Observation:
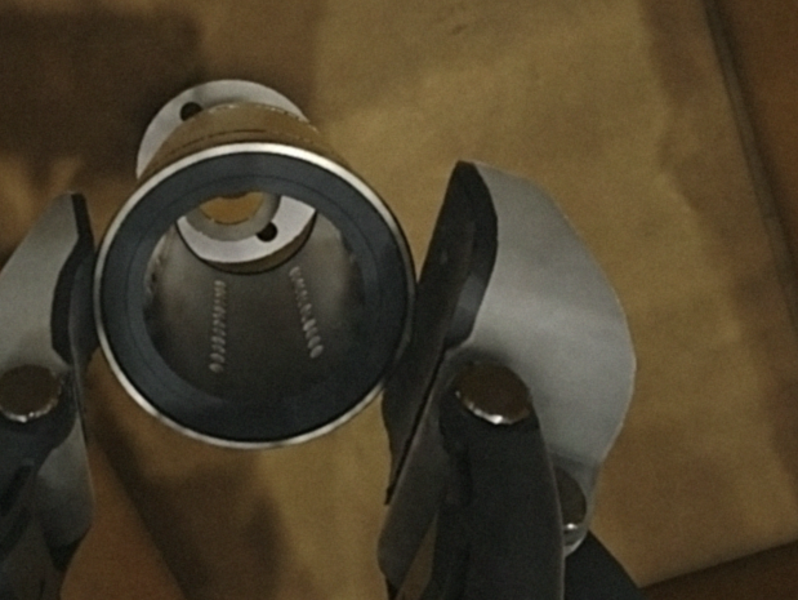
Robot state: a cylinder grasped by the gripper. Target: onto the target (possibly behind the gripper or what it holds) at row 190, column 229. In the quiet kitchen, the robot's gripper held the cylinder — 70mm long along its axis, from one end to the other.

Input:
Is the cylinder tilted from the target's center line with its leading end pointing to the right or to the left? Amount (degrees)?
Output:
left, 0.6°
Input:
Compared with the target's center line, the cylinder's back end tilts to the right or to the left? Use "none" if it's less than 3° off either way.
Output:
none
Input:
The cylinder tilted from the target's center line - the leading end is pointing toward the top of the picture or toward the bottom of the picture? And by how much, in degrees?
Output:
down, 2.8°
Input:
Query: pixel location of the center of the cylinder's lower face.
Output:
(244, 204)
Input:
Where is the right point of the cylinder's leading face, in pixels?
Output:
(347, 205)
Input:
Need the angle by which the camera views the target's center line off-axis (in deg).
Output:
14.4°
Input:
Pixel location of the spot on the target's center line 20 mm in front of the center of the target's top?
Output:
(227, 211)
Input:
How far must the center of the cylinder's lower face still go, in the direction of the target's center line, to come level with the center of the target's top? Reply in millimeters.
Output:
Unclear when looking along the axis: probably 0 to 19 mm. A look from the side would help.
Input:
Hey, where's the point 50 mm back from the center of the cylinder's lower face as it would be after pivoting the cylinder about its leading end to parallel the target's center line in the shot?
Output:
(246, 276)
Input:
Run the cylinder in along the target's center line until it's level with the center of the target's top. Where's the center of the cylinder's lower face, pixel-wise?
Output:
(244, 193)
